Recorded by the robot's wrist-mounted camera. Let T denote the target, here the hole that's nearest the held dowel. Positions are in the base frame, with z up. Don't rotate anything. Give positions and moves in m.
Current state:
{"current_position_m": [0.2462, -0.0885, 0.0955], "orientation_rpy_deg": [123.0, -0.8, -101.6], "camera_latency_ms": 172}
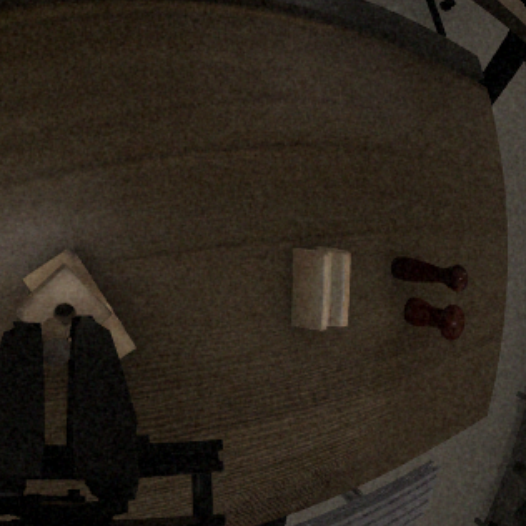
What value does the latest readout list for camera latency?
172 ms
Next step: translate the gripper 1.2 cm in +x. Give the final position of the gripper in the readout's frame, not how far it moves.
[0.2582, -0.0885, 0.0955]
